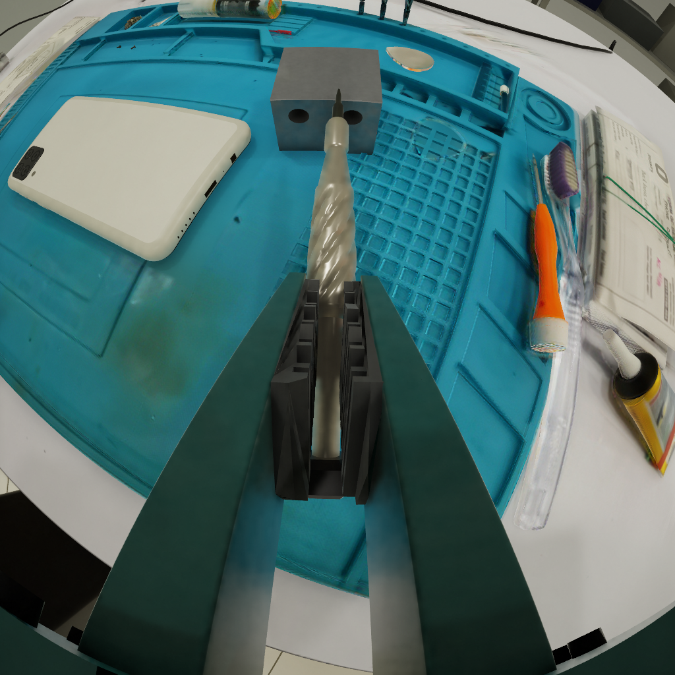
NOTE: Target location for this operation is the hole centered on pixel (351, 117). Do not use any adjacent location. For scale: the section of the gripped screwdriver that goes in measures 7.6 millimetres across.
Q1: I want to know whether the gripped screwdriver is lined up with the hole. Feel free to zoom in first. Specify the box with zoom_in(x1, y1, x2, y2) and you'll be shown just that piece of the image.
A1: zoom_in(240, 0, 400, 160)
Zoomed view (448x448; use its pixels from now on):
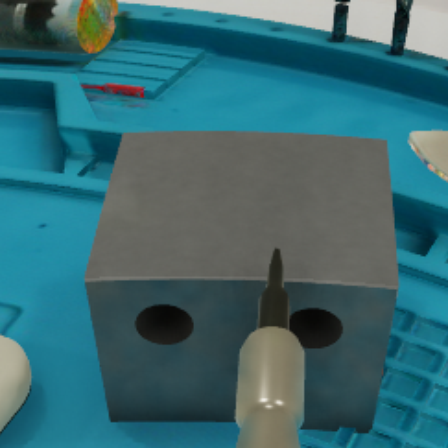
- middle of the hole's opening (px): [313, 328]
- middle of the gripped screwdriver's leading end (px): [276, 250]
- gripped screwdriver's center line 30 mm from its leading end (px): [269, 418]
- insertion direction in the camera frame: [0.03, -0.99, 0.17]
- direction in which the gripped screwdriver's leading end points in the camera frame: [0.03, -0.99, 0.11]
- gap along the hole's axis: 3.0 mm
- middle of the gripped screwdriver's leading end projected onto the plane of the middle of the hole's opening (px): [277, 237]
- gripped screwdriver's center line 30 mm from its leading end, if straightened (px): [268, 409]

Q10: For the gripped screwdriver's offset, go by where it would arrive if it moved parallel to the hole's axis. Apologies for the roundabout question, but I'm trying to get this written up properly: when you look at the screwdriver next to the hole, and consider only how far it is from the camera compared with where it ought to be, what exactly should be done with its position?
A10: Move it farther from the camera

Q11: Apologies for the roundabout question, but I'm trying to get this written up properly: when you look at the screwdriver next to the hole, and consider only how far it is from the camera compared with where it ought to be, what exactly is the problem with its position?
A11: It's too close to the camera

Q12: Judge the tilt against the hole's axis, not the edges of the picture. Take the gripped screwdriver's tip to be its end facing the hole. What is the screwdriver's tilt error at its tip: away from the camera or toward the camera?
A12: The tip is off by 3° toward the camera.

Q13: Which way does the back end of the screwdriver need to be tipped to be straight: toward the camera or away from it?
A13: The back end needs to be tipped toward the camera.
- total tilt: 3°
